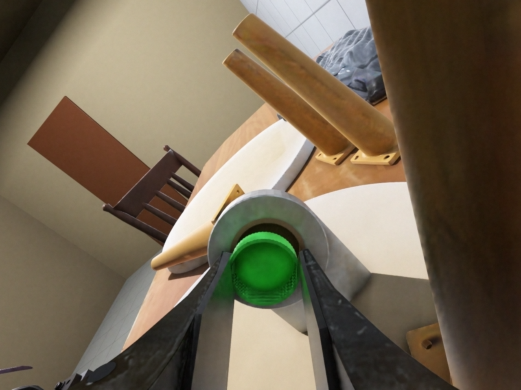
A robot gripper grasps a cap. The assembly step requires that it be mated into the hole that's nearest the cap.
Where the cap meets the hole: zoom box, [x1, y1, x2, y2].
[190, 200, 330, 340]
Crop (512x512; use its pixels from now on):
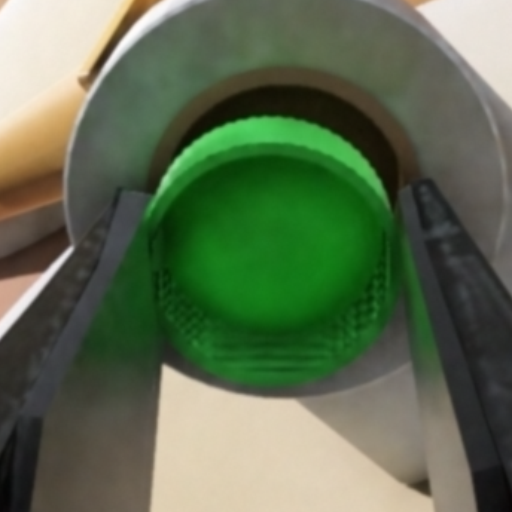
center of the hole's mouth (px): (284, 200)
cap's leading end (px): (271, 226)
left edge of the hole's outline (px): (163, 198)
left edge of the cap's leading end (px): (152, 224)
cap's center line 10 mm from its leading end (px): (270, 260)
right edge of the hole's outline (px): (404, 201)
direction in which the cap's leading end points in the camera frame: [0.02, -0.20, 0.98]
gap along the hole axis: 3 mm
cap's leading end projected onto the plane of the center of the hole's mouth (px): (271, 216)
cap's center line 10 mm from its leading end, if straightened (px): (270, 259)

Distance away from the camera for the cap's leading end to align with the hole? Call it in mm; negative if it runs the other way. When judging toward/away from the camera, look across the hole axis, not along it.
-2

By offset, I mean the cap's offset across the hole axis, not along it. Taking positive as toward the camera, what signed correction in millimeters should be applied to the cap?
+2 mm
